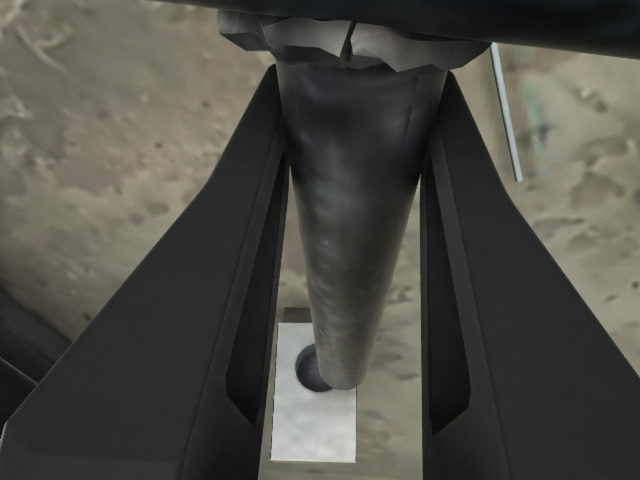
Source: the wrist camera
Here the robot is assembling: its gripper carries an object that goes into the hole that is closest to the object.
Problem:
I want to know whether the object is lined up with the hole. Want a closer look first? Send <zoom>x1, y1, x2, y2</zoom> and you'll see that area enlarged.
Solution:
<zoom>260, 280, 420, 440</zoom>
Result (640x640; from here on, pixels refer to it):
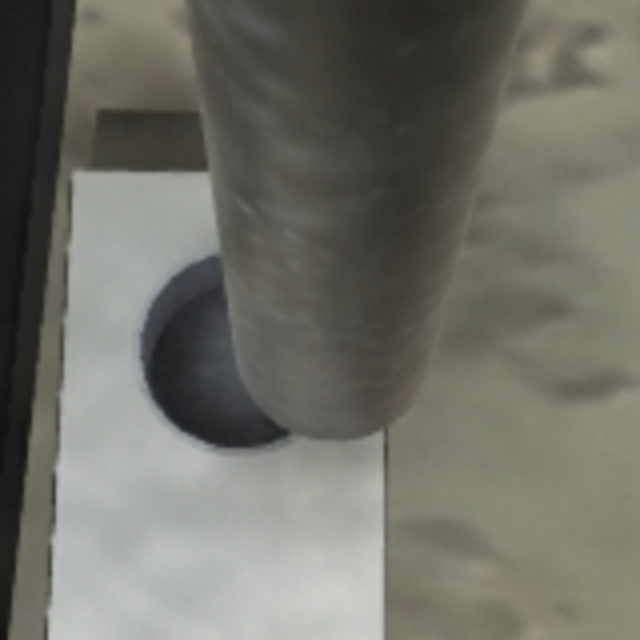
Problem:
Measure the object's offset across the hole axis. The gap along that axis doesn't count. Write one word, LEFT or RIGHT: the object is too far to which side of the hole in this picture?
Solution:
RIGHT
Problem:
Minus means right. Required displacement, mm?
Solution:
12.3 mm
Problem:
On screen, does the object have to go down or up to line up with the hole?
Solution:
Up
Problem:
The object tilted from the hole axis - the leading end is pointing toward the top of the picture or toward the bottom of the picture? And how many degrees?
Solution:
1° up
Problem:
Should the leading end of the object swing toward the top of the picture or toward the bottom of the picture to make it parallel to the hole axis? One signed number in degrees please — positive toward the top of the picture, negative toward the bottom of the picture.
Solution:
-1
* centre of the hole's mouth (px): [239, 348]
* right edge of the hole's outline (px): [338, 348]
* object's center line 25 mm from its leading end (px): [337, 303]
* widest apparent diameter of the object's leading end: 201 px
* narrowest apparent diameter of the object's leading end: 197 px
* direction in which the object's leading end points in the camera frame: [0.02, 0.36, 0.93]
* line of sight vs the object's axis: 10°
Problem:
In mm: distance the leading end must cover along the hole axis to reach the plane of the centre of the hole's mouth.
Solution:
Can't tell exactly from nearly end-on: about 0 to 20 mm. A side view would settle it.
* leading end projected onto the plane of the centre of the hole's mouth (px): [332, 361]
